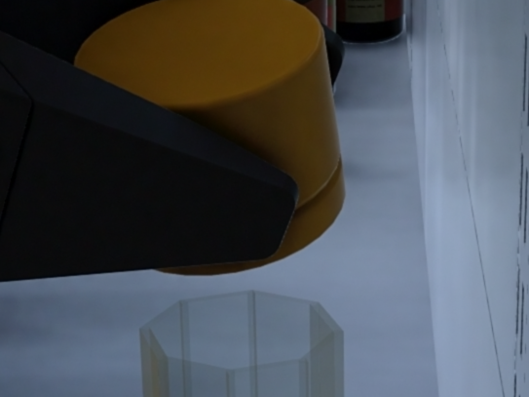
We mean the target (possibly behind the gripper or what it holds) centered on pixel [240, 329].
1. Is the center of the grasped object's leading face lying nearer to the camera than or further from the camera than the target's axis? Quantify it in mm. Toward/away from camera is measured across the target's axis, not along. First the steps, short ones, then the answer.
Bottom at [225, 207], target at [240, 329]
Gap along the axis ≈ 17.3 mm
Pushed straight on, it lands at [228, 322]
Its miss has a component of 7.6 px further from the camera
Scale that way ≈ 2.9 px/mm
Offset = 7.6 / 2.9 = 2.6 mm
So: further, 2.6 mm

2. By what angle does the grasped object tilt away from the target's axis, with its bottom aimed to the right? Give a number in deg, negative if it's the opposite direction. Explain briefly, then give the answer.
Bottom at [225, 207]
20 mm back along its center line: [202, 80]
If it were straight, that would be at [220, 67]
The difference has a component of 18.4 px to the left
At about 7.57 px/mm, that's 18.4 / 7.57 = 2.4 mm
Its top leans asin(2.4 / 20) = 7° that way, so its bottom points to the right
So: 7

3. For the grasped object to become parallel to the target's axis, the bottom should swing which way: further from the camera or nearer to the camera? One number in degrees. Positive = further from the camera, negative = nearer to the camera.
-12

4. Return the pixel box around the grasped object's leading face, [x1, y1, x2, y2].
[104, 144, 346, 278]

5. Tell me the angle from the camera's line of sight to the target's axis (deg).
66°

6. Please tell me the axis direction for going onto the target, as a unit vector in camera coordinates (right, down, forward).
[0.00, 0.94, 0.35]

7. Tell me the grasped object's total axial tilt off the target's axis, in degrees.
14°
